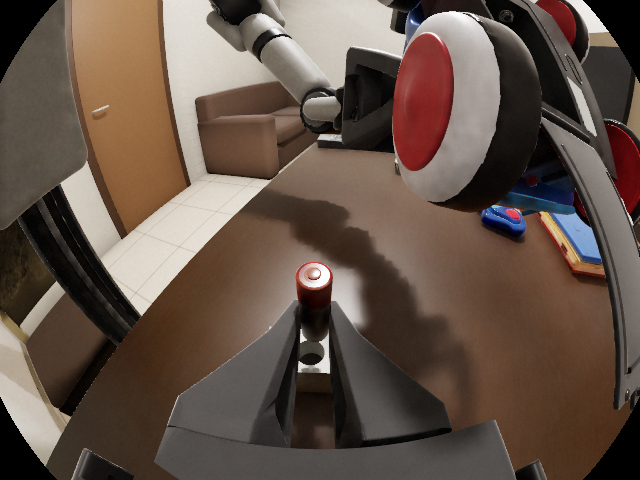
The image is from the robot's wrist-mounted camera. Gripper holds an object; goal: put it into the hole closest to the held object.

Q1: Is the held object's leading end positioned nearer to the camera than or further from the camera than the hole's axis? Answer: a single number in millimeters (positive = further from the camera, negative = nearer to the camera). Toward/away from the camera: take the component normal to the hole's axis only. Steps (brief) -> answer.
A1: Lower end at [315, 330], hole at [310, 352]
Gap along the axis ≈ 27.2 mm
Pushed straight in, it lands at [315, 351]
Its miss has a component of 0.4 px further from the camera
Scale that way ≈ 1.42 px/mm
Offset = 0.4 / 1.42 = 0.3 mm
Final answer: 0.3
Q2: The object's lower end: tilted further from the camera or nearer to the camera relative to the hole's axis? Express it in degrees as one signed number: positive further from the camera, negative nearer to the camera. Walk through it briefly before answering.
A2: If it were straight, the object would be seen about 29° from end-on
It's seen about 25° from end-on
Its rear end leans 29 - 25 = 4° nearer to the camera, so its lower end points further from the camera
Final answer: 4
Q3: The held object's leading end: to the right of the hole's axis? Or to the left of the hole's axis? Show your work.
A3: Lower end at [315, 330], hole at [310, 352]
Gap along the axis ≈ 27.2 mm
Pushed straight in, it lands at [315, 351]
Its miss has a component of 5.6 px to the right
Scale that way ≈ 1.61 px/mm
Offset = 5.6 / 1.61 = 3.5 mm
Final answer: right
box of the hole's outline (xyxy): [295, 339, 324, 365]
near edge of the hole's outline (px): [311, 365]
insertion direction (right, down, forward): [0.00, 0.77, 0.64]
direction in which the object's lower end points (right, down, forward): [-0.01, 0.72, 0.69]
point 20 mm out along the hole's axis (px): [309, 337]
